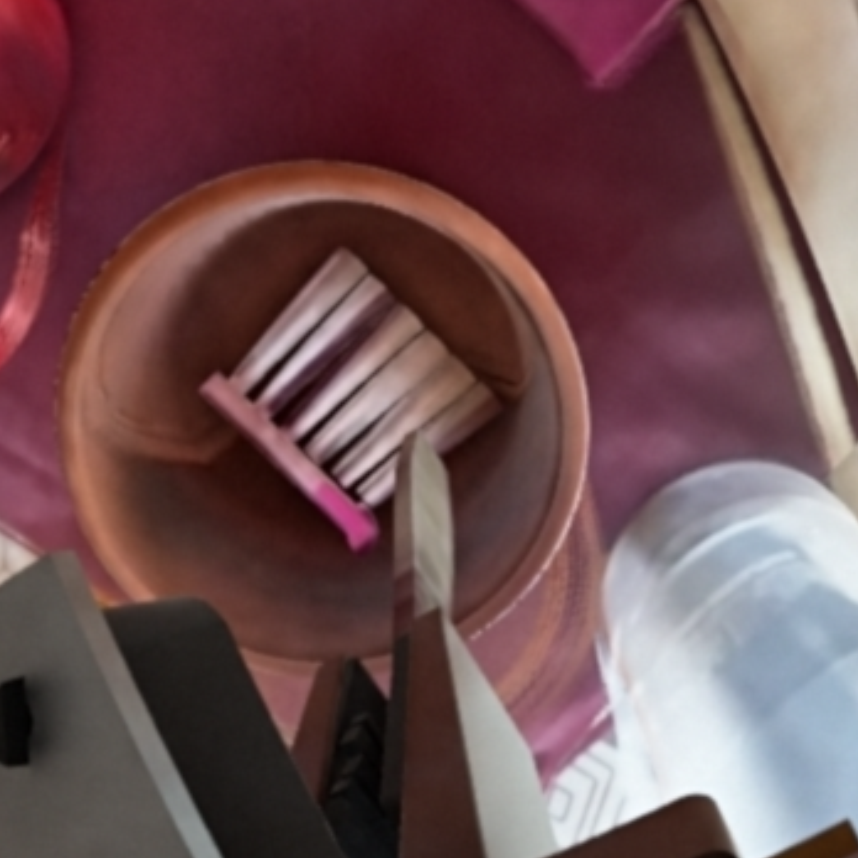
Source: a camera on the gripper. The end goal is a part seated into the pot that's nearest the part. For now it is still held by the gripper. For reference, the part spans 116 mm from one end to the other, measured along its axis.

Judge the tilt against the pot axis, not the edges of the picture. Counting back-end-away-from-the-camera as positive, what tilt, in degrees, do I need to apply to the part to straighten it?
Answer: -3 degrees

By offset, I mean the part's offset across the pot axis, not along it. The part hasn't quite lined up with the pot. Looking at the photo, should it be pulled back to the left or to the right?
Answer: It should be pulled back to the left.

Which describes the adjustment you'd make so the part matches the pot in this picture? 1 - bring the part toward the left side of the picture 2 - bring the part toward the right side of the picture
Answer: 1

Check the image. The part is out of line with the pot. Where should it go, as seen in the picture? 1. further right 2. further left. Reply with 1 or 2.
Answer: 2

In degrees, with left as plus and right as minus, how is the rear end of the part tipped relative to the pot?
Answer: -2°

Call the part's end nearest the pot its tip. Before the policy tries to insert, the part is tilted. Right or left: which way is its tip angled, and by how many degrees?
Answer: Left, 2 degrees
